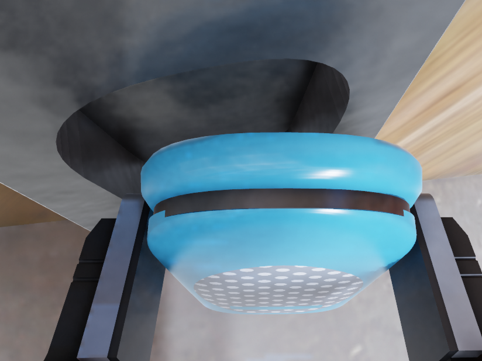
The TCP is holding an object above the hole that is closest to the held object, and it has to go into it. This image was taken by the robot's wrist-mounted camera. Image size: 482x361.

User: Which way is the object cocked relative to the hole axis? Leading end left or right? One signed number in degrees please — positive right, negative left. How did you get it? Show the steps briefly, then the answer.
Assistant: Leading end at [278, 189]
20 mm back along its center line: [279, 271]
If it were straight, that would be at [300, 268]
The difference has a component of 20.9 px left
At about 4.27 px/mm, that's 20.9 / 4.27 = 4.9 mm
Its rear end leans asin(4.9 / 20) = 14° that way, so its leading end points right
Final answer: 14

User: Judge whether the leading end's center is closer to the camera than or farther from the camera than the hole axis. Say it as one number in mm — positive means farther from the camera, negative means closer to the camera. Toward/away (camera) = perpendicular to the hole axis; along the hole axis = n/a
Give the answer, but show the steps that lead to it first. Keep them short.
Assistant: Leading end at [278, 189], hole at [219, 158]
Gap along the axis ≈ 9.9 mm
Pushed straight in, it lands at [268, 154]
Its miss has a component of 7.5 px farther from the camera
Scale that way ≈ 1.48 px/mm
Offset = 7.5 / 1.48 = 5.1 mm
Final answer: 5.1

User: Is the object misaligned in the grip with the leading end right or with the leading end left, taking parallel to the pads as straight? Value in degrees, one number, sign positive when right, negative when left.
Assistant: 0

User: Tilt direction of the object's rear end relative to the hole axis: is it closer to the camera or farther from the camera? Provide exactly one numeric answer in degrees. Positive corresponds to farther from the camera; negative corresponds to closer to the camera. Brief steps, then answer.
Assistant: If it were straight, the object would be seen about 74° from end-on
It's seen about 74° from end-on
Its rear end leans 74 - 74 = 0°
Final answer: 0
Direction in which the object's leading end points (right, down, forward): [-0.01, -0.95, 0.32]
